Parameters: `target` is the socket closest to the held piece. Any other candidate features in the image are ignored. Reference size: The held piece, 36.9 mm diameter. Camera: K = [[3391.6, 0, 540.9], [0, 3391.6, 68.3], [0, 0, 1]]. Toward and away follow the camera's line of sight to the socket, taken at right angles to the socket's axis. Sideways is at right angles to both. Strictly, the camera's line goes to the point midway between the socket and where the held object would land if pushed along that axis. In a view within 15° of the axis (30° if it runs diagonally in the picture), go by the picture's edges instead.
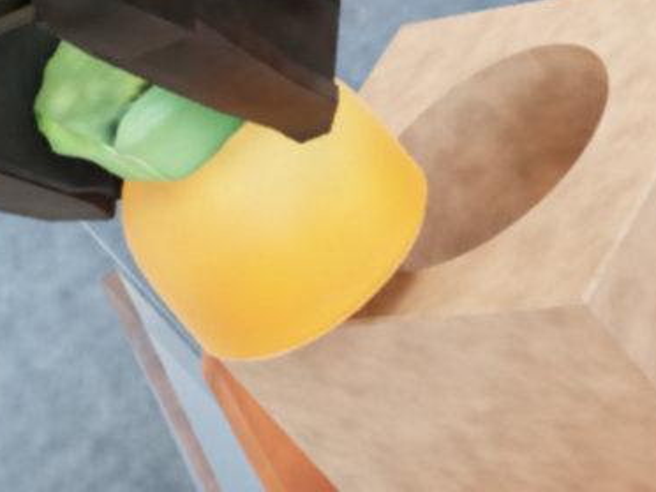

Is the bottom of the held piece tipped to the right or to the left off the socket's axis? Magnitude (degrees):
1° left
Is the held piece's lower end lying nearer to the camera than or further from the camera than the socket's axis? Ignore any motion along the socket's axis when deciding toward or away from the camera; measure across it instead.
Nearer
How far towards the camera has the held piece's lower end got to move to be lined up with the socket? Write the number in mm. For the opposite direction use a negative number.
-3.5
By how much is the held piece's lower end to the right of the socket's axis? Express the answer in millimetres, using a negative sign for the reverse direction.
-25.6
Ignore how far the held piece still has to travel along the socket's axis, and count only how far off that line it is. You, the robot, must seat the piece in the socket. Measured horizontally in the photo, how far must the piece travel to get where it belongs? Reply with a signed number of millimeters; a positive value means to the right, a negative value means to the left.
+25.6 mm
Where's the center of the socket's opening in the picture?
x=478, y=155
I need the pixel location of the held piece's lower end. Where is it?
x=317, y=264
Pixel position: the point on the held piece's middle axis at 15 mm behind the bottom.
x=251, y=185
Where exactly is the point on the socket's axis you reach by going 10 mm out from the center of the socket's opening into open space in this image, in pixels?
x=435, y=103
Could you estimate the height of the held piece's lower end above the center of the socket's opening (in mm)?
5.1
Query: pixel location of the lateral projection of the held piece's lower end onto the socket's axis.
x=456, y=129
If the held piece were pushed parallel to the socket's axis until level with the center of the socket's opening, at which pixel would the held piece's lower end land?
x=339, y=290
